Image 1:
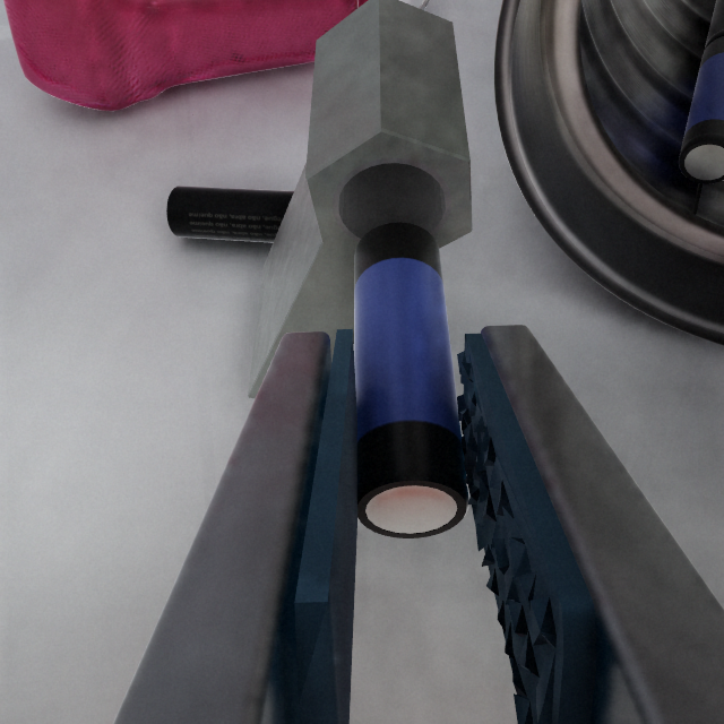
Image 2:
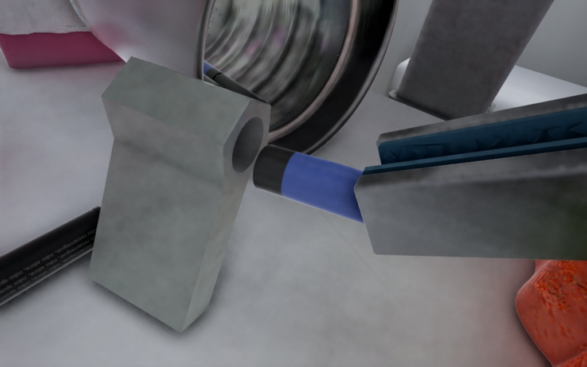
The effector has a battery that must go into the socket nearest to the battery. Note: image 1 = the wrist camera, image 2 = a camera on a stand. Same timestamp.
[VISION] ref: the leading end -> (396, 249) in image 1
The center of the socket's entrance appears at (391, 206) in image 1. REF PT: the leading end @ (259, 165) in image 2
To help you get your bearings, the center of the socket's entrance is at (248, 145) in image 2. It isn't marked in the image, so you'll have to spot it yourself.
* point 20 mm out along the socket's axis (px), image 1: (394, 297)
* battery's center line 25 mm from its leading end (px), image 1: (402, 358)
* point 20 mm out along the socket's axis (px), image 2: (309, 169)
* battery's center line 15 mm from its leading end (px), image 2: (304, 179)
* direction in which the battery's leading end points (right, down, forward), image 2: [-0.91, -0.29, 0.28]
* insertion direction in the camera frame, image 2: [-0.90, -0.38, 0.23]
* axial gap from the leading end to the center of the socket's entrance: 4.0 mm
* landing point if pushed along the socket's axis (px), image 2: (248, 160)
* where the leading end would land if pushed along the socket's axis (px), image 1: (396, 232)
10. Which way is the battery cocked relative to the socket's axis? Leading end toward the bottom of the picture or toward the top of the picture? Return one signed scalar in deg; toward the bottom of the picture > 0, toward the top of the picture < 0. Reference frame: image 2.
5
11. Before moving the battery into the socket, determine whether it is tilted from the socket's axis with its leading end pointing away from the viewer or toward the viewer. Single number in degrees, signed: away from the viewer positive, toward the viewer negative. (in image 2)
3
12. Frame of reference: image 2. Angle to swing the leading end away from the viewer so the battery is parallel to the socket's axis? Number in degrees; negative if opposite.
-3
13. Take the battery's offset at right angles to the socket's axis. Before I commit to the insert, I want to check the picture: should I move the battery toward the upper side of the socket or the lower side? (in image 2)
Move it toward the upper side in the picture.
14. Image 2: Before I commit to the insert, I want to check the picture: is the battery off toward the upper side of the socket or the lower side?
It's off toward the lower side in the picture.
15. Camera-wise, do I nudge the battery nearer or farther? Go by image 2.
nearer
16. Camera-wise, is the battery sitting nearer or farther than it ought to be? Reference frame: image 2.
farther
